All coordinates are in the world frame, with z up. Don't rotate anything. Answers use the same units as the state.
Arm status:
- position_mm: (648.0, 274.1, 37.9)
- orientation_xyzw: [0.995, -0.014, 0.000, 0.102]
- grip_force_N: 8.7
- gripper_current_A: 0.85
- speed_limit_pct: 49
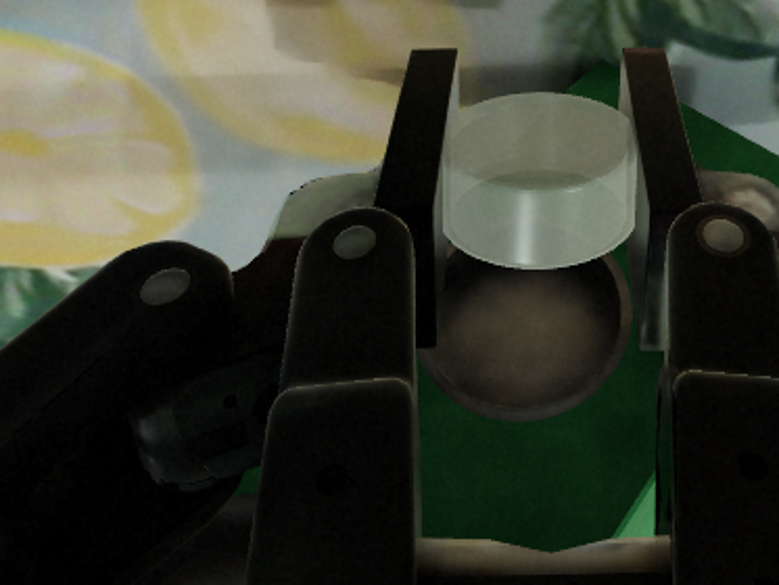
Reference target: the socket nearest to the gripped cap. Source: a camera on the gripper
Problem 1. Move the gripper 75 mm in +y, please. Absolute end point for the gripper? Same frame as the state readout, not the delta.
(648.0, 349.1, 37.9)
